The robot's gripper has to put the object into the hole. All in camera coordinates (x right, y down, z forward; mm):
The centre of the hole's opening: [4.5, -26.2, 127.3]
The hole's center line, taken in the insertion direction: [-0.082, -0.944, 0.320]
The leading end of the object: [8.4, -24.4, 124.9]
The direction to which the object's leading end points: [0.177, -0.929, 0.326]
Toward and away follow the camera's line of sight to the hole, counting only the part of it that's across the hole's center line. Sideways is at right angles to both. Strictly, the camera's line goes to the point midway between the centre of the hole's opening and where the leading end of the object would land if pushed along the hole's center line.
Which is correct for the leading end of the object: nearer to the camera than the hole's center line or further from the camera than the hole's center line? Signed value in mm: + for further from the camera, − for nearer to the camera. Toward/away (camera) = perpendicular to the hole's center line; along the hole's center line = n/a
-1.4
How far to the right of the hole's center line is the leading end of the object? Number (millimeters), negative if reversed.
3.8
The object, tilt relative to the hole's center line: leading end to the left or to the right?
right
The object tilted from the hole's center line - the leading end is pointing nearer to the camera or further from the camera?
further
